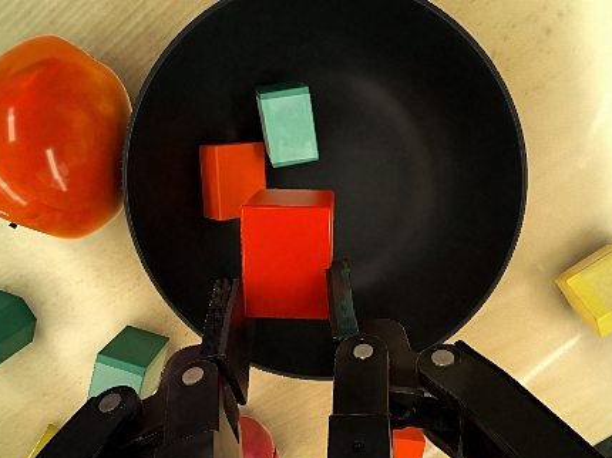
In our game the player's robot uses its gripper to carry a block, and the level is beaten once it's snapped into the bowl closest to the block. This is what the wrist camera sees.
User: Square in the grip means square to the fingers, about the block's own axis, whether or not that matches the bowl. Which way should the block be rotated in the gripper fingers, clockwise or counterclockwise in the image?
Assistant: Counterclockwise
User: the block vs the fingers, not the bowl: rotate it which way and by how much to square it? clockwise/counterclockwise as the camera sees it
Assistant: counterclockwise, 10.0°
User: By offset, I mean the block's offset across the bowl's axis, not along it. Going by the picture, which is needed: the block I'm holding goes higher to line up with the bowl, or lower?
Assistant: higher
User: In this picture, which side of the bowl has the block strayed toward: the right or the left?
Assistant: It has strayed toward the left.
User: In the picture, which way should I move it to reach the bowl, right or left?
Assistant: right
